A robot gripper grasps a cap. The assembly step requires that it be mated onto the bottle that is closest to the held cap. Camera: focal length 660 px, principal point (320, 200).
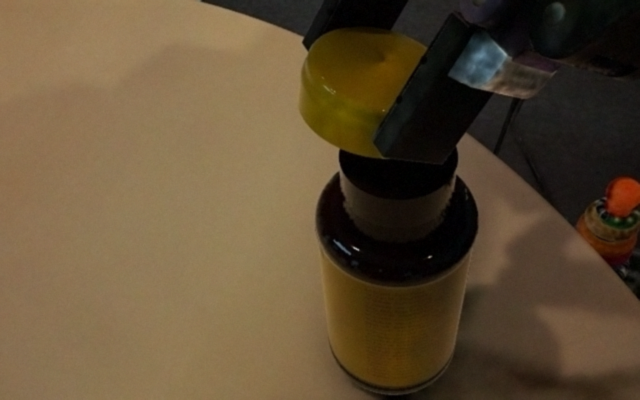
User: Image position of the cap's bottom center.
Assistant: (368, 108)
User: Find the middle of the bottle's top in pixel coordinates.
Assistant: (398, 154)
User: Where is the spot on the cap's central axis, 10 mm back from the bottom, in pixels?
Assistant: (377, 79)
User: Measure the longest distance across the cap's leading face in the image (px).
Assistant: 144
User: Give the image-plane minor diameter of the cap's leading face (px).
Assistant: 87
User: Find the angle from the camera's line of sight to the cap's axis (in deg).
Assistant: 53.3
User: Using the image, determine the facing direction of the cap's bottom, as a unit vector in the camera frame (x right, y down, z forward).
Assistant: [-0.17, 0.68, 0.71]
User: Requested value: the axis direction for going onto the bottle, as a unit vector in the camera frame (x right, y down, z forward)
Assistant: [0.07, 0.65, 0.76]
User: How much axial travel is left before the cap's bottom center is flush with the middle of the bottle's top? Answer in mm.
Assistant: 7.9 mm
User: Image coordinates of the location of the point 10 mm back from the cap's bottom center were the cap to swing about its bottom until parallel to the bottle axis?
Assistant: (368, 80)
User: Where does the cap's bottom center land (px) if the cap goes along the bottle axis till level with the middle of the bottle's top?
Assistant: (368, 129)
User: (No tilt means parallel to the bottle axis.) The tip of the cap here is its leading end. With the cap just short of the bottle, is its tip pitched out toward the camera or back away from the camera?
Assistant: Out toward the camera
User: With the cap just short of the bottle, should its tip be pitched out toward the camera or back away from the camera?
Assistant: Back away from the camera
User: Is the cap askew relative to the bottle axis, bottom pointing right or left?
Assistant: left
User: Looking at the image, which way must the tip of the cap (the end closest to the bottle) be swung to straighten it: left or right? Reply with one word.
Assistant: right
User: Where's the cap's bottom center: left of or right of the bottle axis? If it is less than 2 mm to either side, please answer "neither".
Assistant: left
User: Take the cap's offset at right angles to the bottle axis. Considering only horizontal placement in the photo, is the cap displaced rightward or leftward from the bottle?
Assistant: It's displaced leftward.
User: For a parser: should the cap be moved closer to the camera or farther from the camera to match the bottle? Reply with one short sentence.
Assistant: It should be moved closer to the camera.
